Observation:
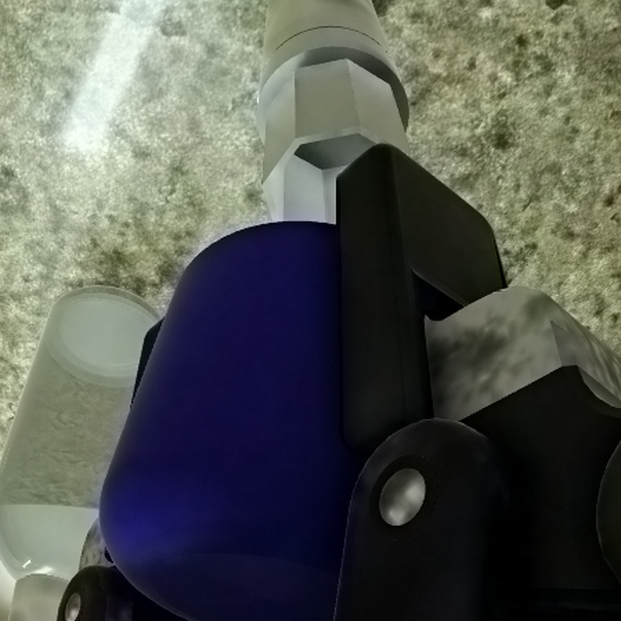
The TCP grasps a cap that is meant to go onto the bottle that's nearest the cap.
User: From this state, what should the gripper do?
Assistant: Swing the cap's back end 7.6° to the right, pivoting on its leading end. Move the cap 6.5 mm to the right and 9.3 mm further from the camera. Then slide it straight on.

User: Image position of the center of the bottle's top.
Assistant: [342, 196]

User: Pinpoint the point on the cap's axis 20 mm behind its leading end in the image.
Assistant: [288, 466]

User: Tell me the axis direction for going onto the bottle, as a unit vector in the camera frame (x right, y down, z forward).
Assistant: [0.01, -0.59, 0.81]

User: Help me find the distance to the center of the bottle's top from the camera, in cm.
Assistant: 12.6 cm

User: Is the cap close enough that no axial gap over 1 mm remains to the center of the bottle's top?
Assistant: No

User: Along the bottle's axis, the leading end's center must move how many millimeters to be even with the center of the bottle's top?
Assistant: 44.8 mm

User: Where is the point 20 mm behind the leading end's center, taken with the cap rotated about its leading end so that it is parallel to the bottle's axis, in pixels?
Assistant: [313, 468]

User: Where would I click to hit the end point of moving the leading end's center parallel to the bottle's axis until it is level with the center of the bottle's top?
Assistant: [304, 157]

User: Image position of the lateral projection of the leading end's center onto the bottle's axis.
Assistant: [361, 380]
